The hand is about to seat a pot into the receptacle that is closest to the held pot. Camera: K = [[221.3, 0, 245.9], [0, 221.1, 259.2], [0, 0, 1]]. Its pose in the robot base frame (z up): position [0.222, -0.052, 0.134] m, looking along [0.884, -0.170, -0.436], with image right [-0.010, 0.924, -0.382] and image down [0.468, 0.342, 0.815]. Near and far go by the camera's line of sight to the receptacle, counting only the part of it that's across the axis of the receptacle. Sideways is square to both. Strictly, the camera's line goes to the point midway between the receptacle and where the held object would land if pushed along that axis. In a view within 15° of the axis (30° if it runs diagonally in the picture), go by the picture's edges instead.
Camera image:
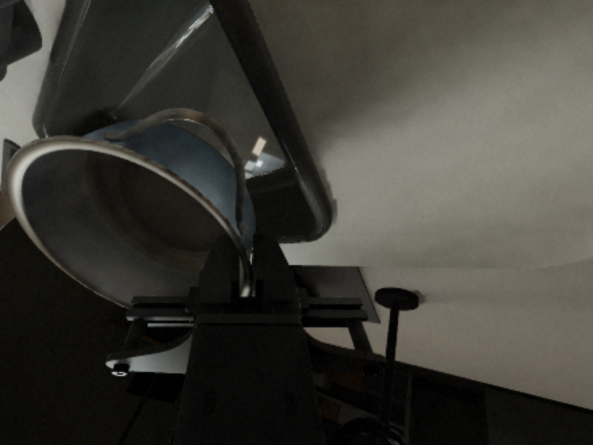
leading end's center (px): (178, 208)
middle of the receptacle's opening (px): (162, 183)
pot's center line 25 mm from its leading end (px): (161, 230)
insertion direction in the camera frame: [0.38, -0.82, 0.44]
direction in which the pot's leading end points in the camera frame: [0.19, -0.71, 0.68]
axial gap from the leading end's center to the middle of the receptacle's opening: 29 mm
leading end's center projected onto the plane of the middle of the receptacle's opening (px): (198, 180)

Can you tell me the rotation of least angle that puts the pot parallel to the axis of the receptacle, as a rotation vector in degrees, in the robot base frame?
[11, 16, 0]

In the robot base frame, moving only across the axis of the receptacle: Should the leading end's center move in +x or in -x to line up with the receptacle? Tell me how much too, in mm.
+x, 17 mm

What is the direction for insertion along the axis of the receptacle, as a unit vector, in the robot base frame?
[0.00, 0.00, -1.00]

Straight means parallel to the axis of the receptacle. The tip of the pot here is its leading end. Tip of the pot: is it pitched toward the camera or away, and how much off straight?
Away, 19°

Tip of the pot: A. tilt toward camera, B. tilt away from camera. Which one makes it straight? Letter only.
A

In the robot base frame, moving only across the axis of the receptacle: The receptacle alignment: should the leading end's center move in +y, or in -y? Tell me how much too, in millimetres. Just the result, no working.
-y, 37 mm

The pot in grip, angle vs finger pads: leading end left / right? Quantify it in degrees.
right, 11°

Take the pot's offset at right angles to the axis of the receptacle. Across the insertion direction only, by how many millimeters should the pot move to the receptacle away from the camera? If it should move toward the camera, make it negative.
+36 mm
